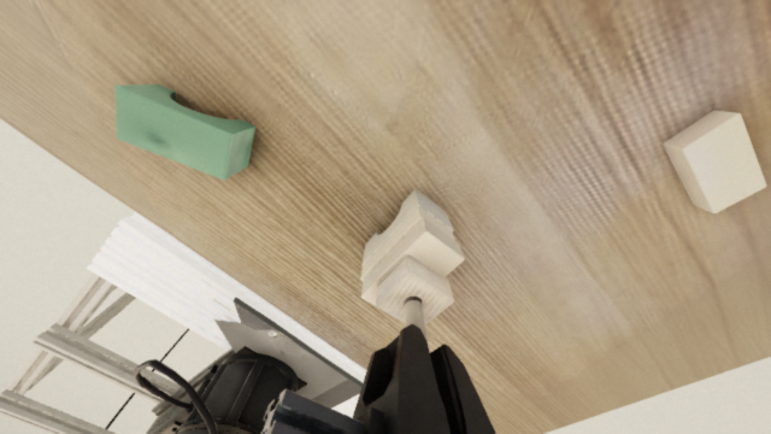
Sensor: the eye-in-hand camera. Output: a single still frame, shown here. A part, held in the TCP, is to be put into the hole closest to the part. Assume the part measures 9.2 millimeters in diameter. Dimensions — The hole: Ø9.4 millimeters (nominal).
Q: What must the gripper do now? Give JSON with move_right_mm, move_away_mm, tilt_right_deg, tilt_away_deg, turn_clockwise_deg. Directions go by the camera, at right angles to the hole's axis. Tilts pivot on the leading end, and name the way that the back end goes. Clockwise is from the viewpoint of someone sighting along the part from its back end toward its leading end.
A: {"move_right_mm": 0.1, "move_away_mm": 1.6, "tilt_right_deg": -1, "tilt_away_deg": 1, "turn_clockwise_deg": 0}
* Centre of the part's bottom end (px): (413, 306)
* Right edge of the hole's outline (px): (422, 303)
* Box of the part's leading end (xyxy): [404, 299, 422, 313]
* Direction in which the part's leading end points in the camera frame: [0.02, -0.45, 0.89]
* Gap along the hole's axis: 0.34 cm
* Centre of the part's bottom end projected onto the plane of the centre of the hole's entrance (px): (412, 301)
